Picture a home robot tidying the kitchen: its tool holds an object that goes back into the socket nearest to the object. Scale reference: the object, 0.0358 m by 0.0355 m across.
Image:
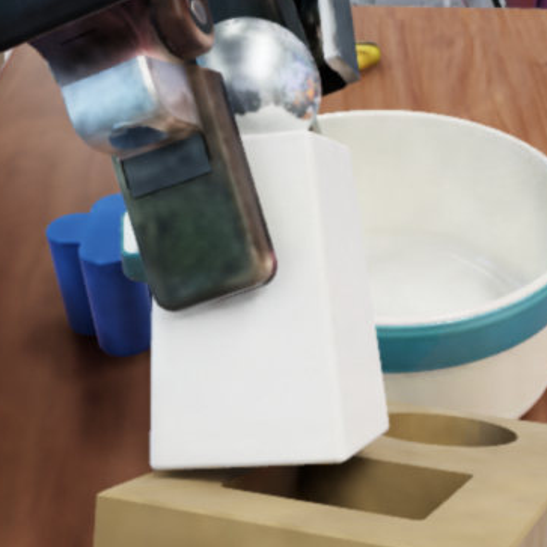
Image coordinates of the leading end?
[278, 450]

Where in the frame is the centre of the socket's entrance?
[355, 480]

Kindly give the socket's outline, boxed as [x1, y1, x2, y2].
[216, 447, 476, 521]

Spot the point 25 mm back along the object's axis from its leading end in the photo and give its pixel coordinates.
[268, 317]

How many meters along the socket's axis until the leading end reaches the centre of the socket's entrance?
0.0035 m

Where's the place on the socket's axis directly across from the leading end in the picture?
[356, 462]

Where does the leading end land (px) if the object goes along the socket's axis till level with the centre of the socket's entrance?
[276, 468]

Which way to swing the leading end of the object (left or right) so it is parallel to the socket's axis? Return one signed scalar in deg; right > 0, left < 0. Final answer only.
-9

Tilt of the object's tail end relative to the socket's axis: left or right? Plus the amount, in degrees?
9 degrees left

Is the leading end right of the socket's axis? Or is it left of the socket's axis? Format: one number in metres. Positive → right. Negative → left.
-0.0146

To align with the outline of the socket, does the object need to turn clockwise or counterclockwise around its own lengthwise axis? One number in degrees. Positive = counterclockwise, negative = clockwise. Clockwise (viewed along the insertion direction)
-6

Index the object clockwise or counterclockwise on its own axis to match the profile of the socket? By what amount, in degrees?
6 degrees clockwise

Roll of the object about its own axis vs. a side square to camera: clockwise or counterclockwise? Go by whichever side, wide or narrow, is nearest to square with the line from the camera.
clockwise

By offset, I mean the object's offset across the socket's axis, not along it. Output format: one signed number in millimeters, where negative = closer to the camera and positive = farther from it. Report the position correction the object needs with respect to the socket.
-5.2

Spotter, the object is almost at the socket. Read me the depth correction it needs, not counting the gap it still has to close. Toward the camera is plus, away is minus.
+5.2 mm

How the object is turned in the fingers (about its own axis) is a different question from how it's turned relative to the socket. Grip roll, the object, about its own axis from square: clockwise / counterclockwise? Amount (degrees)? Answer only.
7 degrees counterclockwise

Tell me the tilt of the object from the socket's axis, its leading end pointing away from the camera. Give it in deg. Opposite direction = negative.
-4

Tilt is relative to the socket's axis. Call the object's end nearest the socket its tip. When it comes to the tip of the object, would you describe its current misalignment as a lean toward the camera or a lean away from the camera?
Toward
